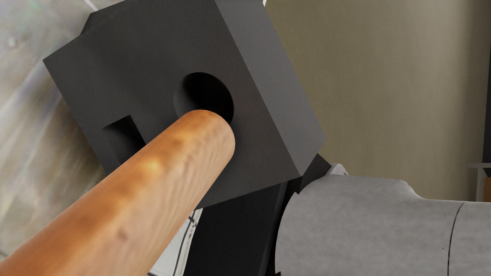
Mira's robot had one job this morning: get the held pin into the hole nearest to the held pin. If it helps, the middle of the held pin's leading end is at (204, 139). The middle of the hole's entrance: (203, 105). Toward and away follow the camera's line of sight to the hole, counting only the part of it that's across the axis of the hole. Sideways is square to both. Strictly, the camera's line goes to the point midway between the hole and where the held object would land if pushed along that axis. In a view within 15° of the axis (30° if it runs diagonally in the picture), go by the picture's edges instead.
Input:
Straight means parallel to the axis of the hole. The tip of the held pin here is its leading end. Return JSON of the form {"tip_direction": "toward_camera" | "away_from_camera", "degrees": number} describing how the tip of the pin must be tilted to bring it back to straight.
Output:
{"tip_direction": "toward_camera", "degrees": 8}
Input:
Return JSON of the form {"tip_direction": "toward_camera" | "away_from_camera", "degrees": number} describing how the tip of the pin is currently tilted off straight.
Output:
{"tip_direction": "away_from_camera", "degrees": 8}
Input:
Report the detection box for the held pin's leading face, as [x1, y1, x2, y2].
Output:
[174, 108, 235, 169]
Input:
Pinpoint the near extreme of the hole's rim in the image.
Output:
(226, 87)
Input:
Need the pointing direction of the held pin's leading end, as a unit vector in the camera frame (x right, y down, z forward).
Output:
[0.24, -0.33, 0.91]
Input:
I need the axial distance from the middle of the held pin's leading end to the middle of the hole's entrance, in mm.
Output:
6.6 mm
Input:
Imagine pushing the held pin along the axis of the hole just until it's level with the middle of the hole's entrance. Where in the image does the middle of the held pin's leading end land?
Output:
(211, 134)
